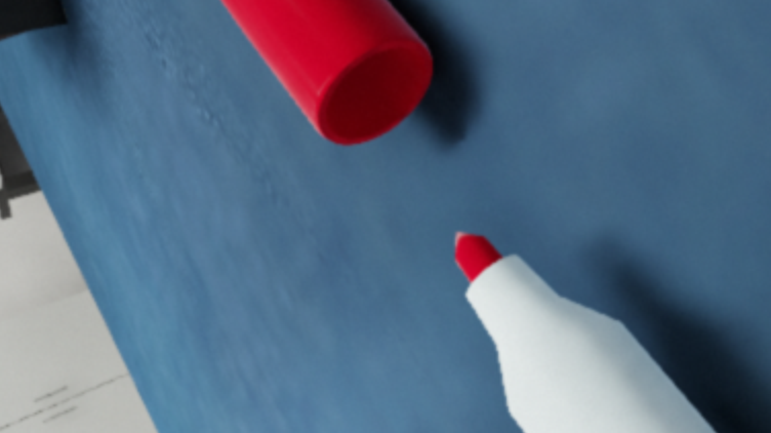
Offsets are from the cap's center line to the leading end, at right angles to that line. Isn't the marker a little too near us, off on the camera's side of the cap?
Yes
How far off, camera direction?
4.3 mm too close to the camera.
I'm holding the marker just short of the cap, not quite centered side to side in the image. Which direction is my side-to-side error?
Leftward.
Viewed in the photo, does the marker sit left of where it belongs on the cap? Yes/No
Yes
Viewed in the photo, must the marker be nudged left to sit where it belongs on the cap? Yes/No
No
